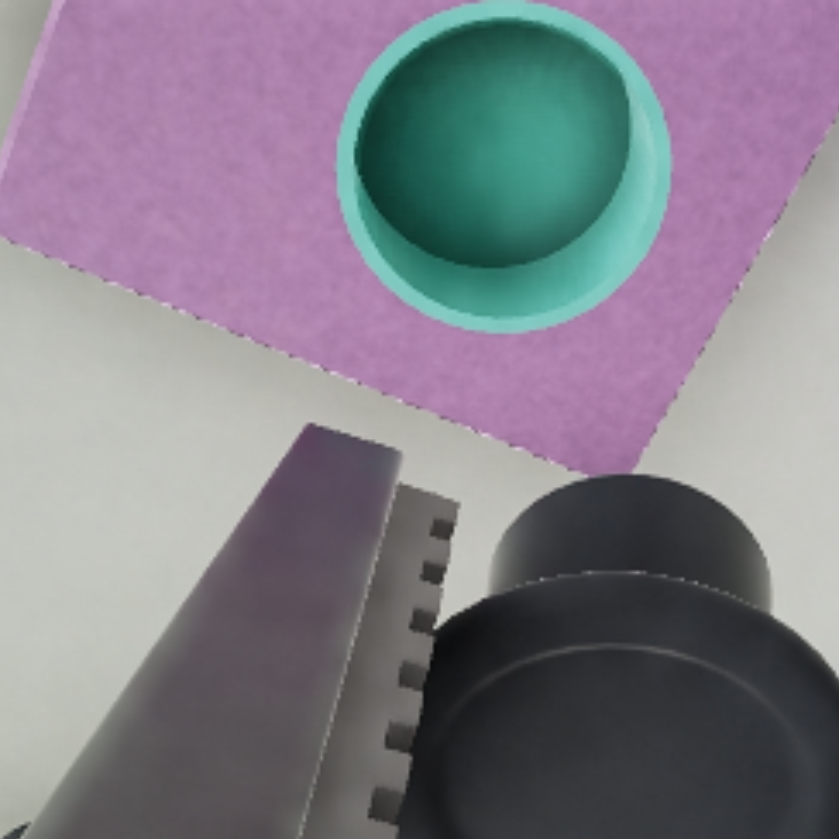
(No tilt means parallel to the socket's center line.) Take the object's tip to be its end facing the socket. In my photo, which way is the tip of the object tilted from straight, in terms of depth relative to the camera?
Toward the camera
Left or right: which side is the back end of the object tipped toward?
Left
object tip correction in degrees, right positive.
-13
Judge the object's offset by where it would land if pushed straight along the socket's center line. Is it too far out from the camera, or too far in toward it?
Too far out from the camera, 15 mm.
